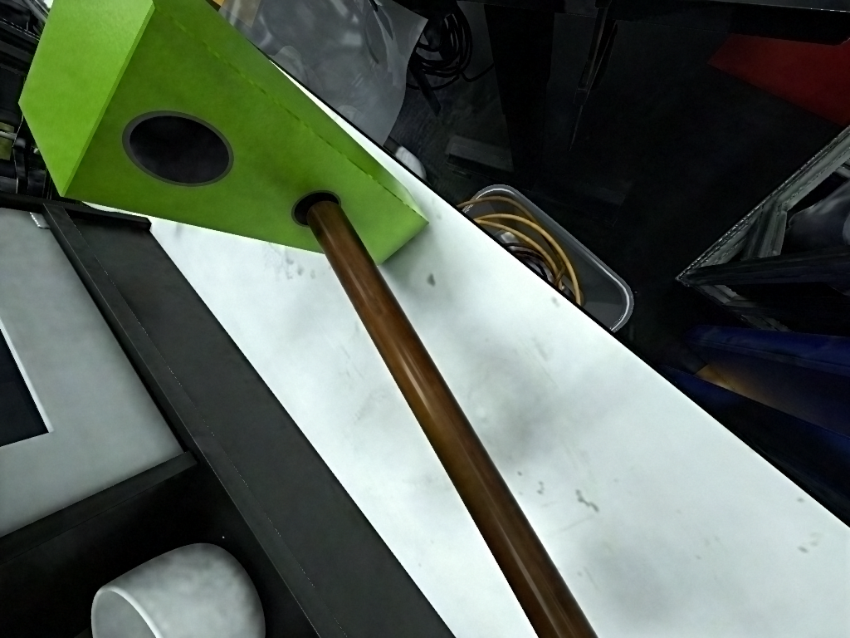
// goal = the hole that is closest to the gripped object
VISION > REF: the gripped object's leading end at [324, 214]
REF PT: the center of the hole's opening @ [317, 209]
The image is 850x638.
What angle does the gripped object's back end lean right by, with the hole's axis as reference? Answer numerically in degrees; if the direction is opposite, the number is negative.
-1
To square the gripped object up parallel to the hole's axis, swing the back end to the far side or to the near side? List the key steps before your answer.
If it were straight, the gripped object would be seen about 55° from end-on
It's seen about 42° from end-on
Its back end leans 55 - 42 = 13° to the near side, so its leading end points to the far side
=> far side
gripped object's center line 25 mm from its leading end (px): [347, 253]
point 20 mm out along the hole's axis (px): [339, 246]
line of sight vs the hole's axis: 54°
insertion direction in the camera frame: [-0.53, -0.84, 0.13]
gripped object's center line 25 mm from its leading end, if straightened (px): [351, 260]
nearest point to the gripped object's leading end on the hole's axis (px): [320, 215]
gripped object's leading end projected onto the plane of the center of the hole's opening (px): [320, 208]
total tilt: 13°
